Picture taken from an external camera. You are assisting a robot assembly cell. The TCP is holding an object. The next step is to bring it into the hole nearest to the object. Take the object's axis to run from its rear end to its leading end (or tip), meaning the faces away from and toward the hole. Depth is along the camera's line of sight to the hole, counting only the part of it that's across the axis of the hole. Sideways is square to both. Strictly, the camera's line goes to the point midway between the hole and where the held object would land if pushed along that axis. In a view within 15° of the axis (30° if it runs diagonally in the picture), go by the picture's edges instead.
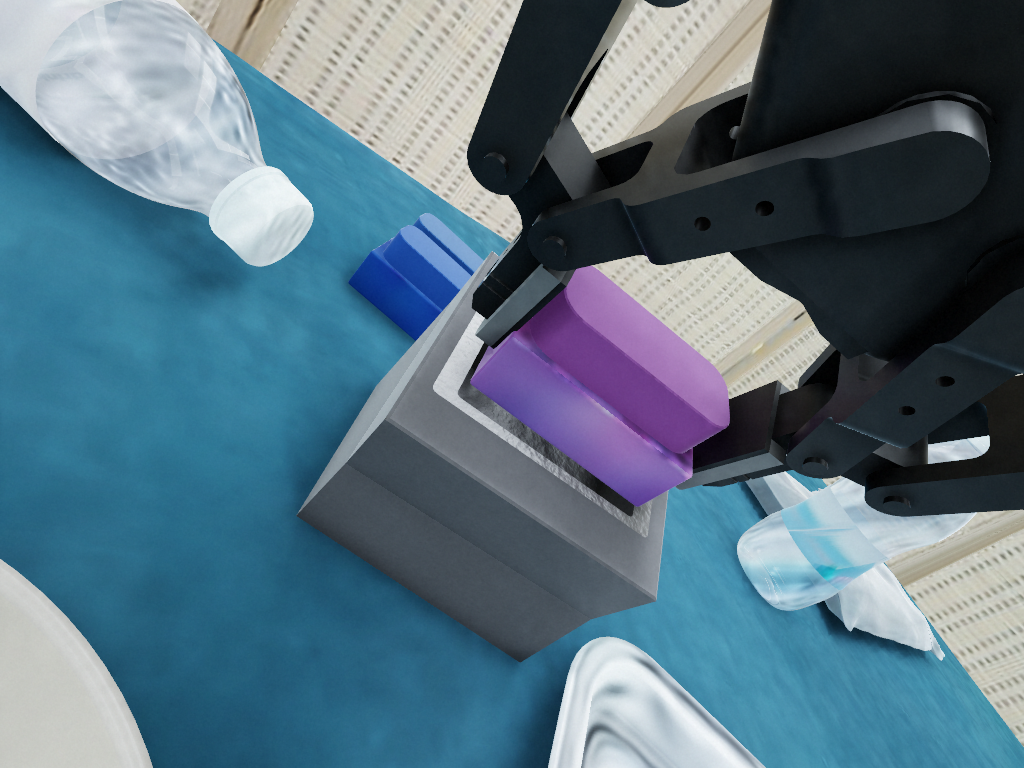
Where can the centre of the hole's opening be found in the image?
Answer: (561, 418)

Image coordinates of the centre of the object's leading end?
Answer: (566, 414)

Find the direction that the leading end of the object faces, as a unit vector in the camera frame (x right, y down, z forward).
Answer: [-0.57, 0.53, 0.63]

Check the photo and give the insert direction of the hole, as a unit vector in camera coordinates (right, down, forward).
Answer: [-0.55, 0.48, 0.69]

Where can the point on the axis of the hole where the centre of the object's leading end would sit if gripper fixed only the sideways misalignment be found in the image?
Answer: (566, 415)

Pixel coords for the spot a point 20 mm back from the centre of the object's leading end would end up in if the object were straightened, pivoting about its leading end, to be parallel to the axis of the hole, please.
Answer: (611, 381)

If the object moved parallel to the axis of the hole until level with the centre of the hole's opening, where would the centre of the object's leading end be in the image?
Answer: (561, 417)

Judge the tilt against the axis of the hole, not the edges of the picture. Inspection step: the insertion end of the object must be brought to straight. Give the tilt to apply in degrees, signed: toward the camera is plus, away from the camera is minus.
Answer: -4°

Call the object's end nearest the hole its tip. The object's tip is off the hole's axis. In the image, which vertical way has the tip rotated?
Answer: Down

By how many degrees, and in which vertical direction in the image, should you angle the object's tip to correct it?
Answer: 2° up

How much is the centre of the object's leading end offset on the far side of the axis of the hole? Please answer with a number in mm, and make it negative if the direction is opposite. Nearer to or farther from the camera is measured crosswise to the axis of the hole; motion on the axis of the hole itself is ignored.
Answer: 0.3

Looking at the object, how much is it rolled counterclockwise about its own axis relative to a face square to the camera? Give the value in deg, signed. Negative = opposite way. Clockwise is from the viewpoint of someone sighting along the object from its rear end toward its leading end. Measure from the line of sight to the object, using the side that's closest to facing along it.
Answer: 23

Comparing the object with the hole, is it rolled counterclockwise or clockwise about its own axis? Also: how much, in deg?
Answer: 1 degree clockwise
